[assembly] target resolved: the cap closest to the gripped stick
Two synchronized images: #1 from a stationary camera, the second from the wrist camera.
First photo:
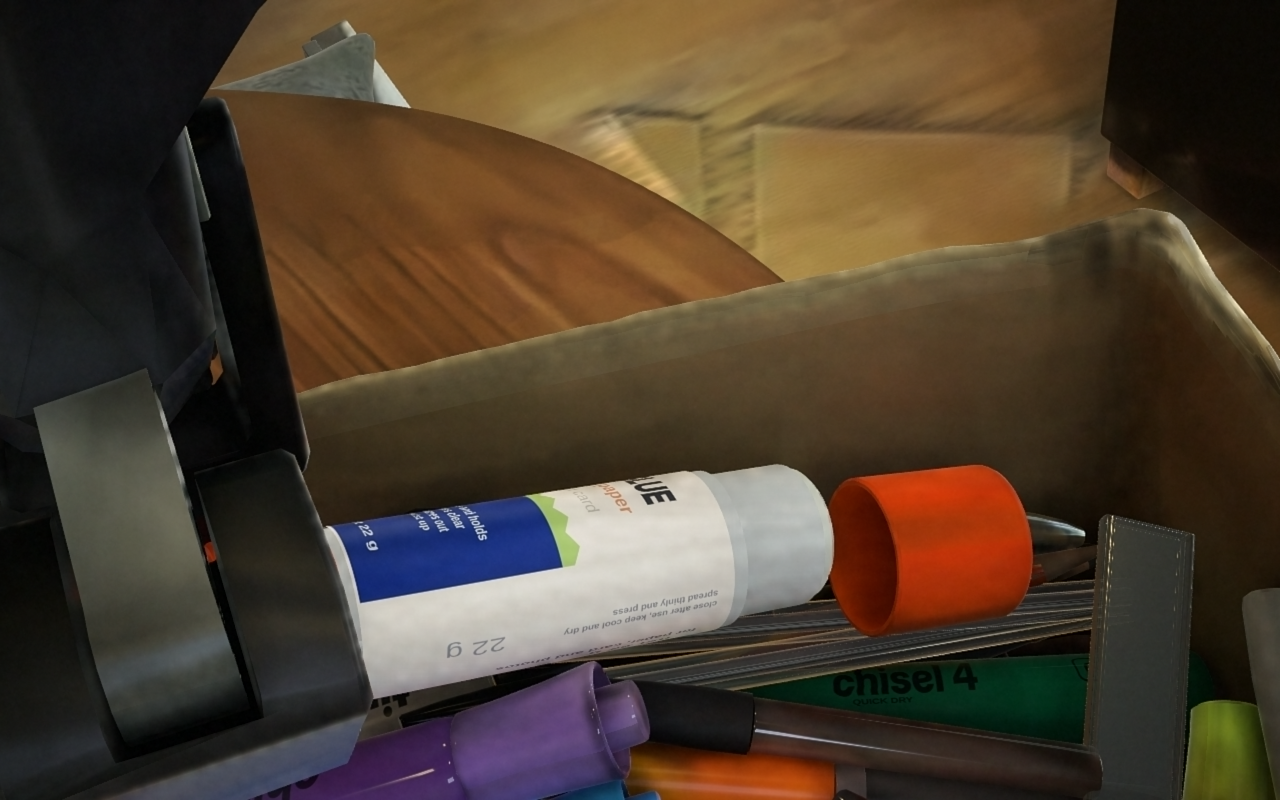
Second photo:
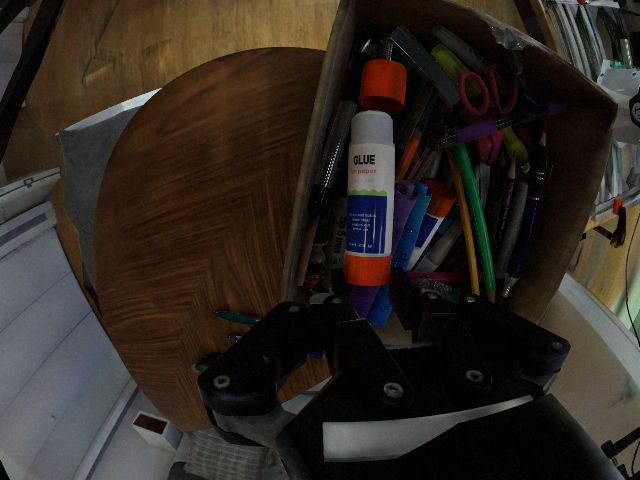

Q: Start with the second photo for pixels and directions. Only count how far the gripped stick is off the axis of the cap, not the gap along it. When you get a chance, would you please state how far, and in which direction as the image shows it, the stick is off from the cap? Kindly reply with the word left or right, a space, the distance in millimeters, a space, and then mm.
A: left 4.8 mm
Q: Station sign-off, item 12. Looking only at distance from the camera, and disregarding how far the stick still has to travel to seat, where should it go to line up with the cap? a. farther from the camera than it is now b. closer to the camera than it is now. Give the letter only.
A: a
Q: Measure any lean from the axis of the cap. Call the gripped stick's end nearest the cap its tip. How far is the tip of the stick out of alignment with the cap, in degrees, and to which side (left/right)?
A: 6 degrees, left
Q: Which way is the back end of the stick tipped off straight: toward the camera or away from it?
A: The back end is tipped toward the camera.
